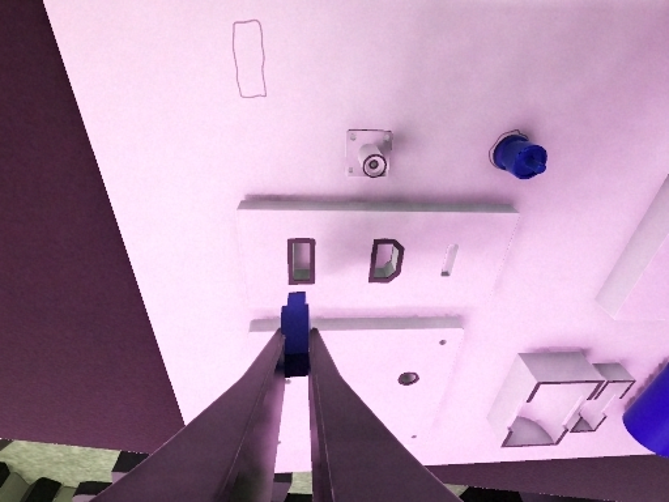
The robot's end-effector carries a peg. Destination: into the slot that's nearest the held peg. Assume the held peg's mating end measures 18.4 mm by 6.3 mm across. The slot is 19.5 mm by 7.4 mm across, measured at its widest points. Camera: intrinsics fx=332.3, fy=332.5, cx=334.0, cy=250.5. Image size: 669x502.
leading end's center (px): (299,312)
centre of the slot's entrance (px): (301,262)
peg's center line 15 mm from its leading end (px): (297,339)
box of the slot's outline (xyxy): [292, 242, 310, 280]
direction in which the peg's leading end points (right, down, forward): [-0.06, -0.45, 0.89]
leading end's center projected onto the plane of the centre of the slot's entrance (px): (300,273)
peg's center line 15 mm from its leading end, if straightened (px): (298,342)
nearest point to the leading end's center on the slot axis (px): (300,300)
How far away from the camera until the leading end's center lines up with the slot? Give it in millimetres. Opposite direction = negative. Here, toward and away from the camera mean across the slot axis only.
-5.9
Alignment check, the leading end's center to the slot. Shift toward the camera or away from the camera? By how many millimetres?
5.9 mm toward
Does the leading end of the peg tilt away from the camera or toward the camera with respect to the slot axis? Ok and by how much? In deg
5° away
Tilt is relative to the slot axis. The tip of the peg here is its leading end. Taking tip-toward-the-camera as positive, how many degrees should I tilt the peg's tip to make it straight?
5 degrees
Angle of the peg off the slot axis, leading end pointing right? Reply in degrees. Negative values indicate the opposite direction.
1
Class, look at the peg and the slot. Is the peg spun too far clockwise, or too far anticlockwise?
anticlockwise
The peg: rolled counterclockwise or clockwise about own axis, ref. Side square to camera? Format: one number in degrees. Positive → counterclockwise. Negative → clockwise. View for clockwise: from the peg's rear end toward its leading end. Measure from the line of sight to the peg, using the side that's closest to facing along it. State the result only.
8
